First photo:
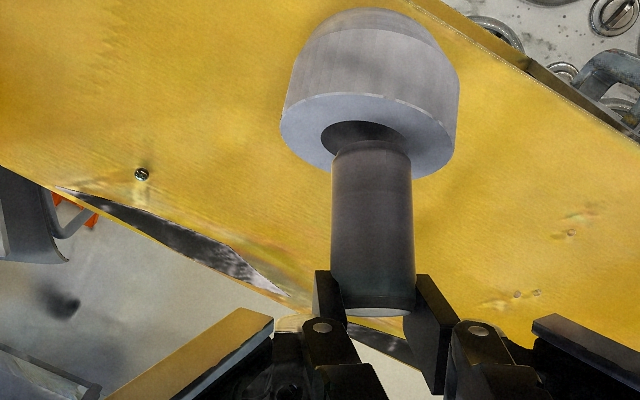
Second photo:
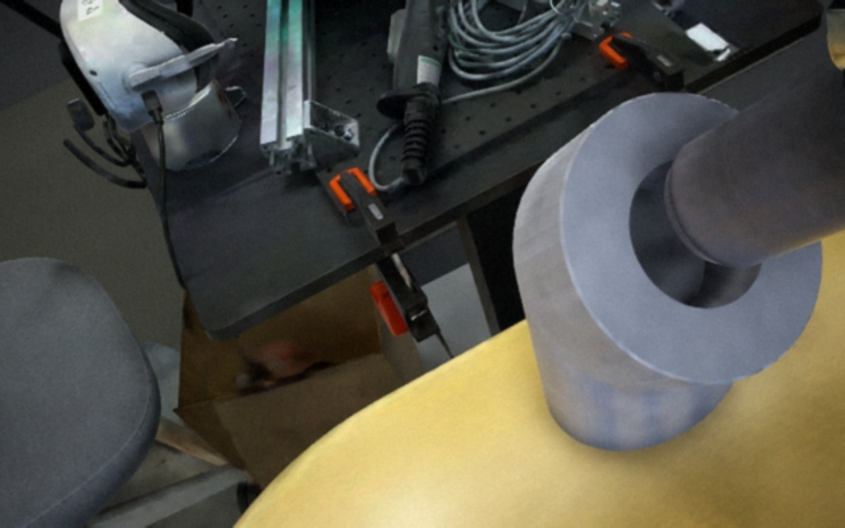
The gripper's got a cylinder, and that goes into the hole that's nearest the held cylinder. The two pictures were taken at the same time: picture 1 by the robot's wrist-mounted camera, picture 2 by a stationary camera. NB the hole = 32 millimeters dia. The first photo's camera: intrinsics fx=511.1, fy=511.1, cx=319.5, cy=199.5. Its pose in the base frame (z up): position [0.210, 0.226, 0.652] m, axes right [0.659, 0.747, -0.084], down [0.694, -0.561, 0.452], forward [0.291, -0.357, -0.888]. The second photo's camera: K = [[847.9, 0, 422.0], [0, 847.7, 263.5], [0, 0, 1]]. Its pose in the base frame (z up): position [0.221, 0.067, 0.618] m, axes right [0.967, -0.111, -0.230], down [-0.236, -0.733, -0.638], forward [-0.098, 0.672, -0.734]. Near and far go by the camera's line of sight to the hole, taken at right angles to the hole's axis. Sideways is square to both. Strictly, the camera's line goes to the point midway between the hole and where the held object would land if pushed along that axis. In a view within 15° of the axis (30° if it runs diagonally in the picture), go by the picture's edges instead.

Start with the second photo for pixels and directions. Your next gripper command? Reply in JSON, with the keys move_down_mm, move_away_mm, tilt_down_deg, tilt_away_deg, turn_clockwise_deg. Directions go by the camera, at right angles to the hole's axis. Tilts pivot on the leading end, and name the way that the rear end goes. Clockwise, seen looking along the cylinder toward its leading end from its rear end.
{"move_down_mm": 3.4, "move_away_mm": -1.4, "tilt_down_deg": 1, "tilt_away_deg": -9, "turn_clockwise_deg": 0}
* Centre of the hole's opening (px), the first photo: (364, 144)
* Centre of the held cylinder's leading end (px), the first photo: (370, 155)
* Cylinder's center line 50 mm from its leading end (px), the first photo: (373, 299)
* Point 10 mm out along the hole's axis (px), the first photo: (360, 169)
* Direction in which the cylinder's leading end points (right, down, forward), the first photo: [0.02, -0.94, 0.33]
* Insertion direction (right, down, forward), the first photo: [0.18, -0.91, 0.37]
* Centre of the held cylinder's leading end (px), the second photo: (711, 208)
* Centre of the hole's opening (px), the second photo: (698, 232)
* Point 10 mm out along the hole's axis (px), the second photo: (728, 219)
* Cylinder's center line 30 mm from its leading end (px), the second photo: (833, 149)
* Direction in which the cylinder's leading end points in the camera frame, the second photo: [-0.41, 0.28, 0.87]
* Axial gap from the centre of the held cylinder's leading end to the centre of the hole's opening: 0.50 cm
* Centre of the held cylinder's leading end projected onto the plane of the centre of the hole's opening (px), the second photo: (696, 214)
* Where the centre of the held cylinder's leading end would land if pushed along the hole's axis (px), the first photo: (372, 142)

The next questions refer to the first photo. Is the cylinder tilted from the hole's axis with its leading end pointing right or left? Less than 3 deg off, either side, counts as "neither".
Left

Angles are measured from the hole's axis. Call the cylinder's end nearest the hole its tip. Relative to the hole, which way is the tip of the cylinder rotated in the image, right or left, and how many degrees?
Left, 9 degrees
